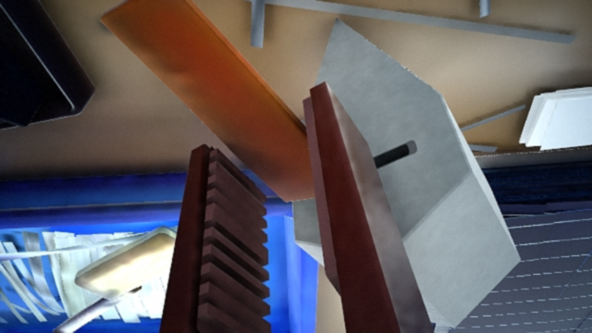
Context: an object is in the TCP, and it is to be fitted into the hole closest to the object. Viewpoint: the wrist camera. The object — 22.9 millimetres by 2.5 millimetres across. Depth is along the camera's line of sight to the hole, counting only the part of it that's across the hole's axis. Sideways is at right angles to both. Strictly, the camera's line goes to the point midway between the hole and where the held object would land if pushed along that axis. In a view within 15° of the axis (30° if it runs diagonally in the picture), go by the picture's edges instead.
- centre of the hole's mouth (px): x=367, y=166
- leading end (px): x=322, y=194
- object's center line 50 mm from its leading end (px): x=190, y=58
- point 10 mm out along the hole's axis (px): x=350, y=145
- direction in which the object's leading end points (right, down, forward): [0.54, 0.55, 0.64]
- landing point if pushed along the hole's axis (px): x=338, y=211

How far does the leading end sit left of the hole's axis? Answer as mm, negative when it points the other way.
13.8

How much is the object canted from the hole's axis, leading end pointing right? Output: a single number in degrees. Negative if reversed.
0

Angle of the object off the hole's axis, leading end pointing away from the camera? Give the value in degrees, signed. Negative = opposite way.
-1

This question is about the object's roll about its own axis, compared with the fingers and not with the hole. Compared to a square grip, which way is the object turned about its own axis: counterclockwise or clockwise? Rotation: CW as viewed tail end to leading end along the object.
clockwise

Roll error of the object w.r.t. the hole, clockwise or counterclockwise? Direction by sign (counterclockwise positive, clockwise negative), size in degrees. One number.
-17

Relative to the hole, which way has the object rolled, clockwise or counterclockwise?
clockwise

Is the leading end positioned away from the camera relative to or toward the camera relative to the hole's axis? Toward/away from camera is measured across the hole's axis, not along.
toward
